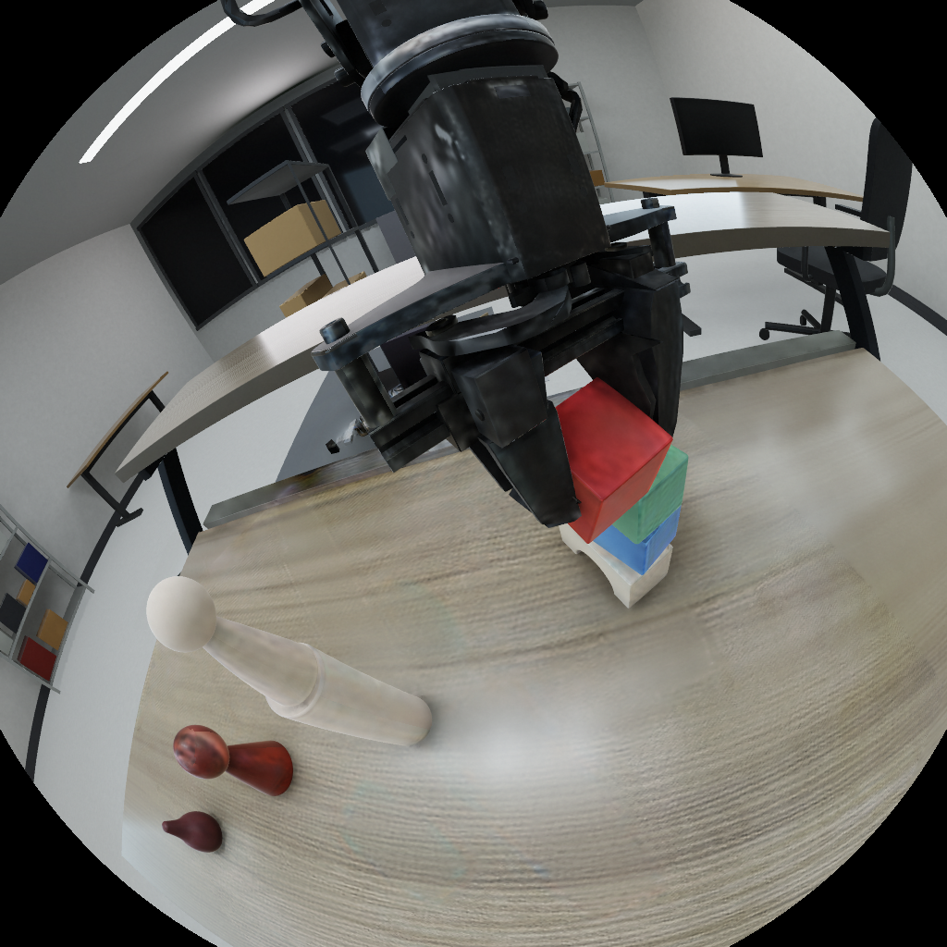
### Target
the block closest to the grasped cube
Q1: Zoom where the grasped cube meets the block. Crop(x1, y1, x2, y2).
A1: crop(340, 280, 870, 810)
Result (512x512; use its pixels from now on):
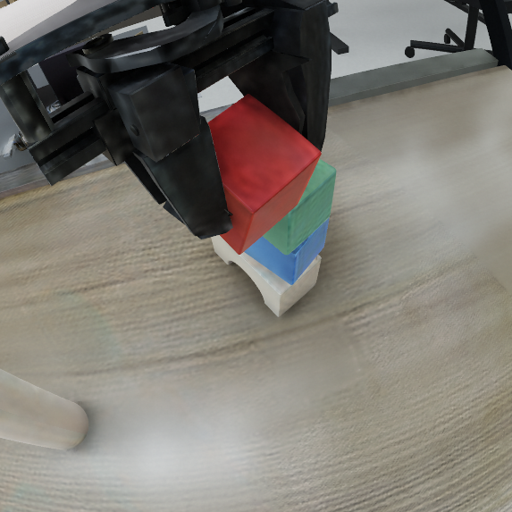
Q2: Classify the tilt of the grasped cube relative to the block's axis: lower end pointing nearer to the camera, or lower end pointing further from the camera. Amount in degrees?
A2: Further, 12°
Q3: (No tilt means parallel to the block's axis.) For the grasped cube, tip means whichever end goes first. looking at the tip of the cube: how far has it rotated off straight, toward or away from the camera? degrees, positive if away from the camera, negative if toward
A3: +12°
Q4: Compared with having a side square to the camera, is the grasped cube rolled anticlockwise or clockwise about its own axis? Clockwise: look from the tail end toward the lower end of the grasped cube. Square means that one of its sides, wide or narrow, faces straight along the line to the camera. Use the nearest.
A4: Clockwise
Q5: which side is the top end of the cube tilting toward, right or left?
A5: right
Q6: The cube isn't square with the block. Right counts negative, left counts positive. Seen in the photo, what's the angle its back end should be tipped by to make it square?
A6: 11°
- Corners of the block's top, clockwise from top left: (189, 142), (236, 110), (338, 168), (289, 214)
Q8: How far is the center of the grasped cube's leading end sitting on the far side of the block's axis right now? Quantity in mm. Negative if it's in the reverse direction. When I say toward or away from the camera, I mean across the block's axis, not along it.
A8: -28.0
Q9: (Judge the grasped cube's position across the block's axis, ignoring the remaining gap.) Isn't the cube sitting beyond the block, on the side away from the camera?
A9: No
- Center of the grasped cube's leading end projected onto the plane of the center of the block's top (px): (243, 210)
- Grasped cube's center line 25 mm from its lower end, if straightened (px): (233, 143)
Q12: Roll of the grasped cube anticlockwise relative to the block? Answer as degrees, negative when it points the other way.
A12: 2
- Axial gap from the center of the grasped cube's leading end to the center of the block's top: 6.2 mm
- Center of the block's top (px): (259, 153)
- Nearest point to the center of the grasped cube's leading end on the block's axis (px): (258, 142)
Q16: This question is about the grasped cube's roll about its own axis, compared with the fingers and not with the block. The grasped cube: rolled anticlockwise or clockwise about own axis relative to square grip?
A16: Anticlockwise
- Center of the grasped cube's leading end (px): (241, 199)
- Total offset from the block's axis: 29.3 mm
